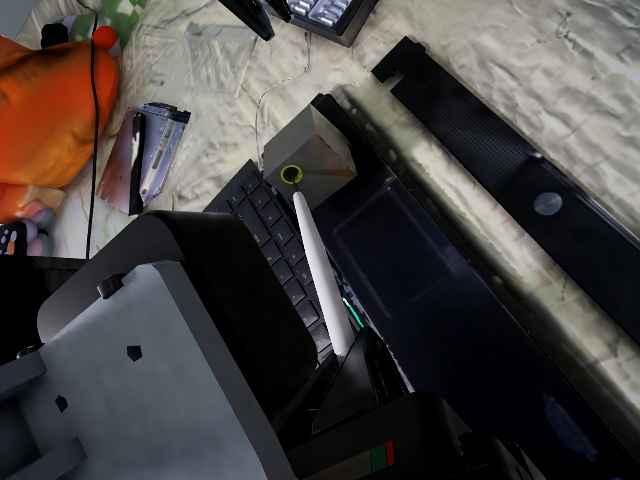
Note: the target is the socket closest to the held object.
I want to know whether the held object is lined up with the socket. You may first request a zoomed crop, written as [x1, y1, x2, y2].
[250, 130, 350, 230]
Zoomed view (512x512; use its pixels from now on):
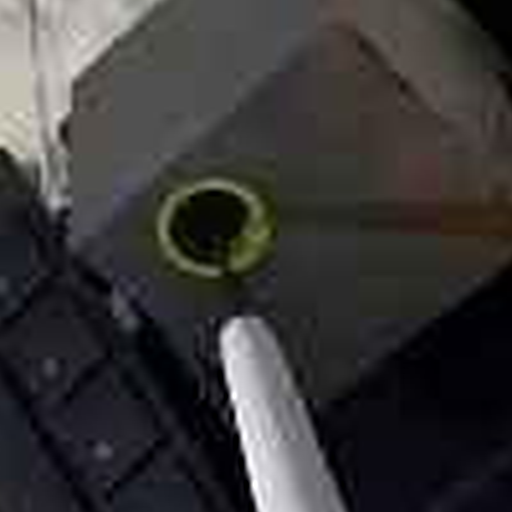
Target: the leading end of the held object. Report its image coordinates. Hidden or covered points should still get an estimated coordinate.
(210, 223)
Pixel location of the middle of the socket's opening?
(213, 228)
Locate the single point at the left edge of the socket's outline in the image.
(167, 231)
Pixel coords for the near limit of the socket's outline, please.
(209, 188)
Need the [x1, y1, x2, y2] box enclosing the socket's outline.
[167, 189, 258, 266]
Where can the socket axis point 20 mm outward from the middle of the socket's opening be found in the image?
(221, 323)
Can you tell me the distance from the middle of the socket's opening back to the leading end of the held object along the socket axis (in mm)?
2
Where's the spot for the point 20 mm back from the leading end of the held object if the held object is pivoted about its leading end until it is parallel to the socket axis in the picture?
(219, 319)
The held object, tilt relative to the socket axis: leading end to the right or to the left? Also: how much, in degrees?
8° left
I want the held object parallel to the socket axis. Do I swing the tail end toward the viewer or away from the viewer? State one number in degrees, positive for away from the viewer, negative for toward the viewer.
-9
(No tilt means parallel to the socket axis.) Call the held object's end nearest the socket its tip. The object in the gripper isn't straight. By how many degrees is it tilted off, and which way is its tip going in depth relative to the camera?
9°, tip toward the camera
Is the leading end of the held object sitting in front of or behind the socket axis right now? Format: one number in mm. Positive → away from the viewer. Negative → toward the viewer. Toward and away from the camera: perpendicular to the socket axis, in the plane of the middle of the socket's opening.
-2
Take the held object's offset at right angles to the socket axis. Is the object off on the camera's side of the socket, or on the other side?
the camera's side
